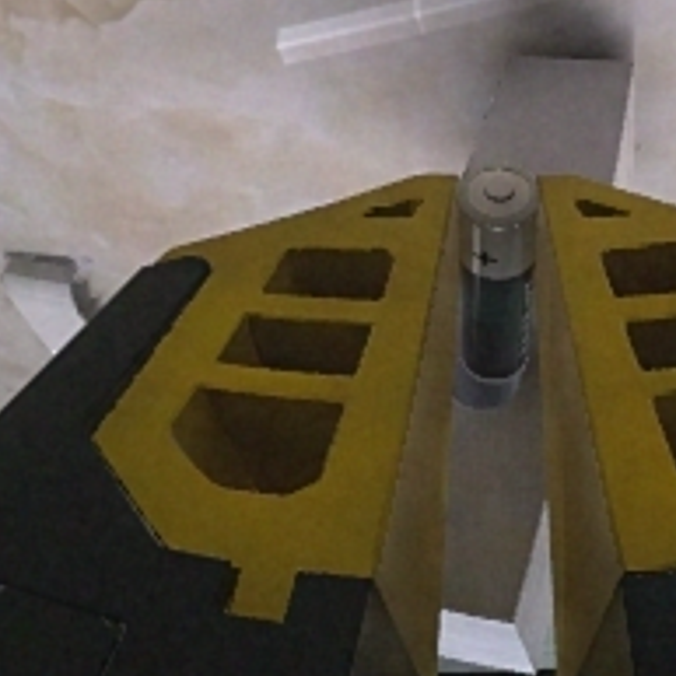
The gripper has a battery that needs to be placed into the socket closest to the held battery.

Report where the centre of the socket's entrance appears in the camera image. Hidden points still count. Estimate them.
x=483, y=380

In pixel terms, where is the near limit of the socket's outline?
x=488, y=408

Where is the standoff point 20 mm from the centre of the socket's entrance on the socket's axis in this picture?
x=467, y=310

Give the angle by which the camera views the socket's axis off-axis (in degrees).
30.7°

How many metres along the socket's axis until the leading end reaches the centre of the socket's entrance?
0.0029 m

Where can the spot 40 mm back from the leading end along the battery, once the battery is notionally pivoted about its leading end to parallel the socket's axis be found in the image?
x=462, y=186

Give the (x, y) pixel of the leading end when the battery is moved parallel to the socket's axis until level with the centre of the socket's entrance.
x=496, y=367

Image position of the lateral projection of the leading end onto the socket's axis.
x=481, y=371

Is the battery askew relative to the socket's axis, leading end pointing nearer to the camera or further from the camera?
Further

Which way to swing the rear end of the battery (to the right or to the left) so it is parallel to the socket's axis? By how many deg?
Left, 5.2°

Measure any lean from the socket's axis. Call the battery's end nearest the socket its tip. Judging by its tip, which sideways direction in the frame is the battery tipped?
Left

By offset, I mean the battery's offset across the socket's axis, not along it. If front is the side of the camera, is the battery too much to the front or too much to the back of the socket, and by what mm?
Too much to the back, 1.9 mm.

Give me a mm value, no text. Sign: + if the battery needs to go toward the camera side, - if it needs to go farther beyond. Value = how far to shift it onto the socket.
1.9

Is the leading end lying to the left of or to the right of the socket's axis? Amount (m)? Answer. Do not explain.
Right, 0.0024 m

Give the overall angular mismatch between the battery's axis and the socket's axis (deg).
7.8°
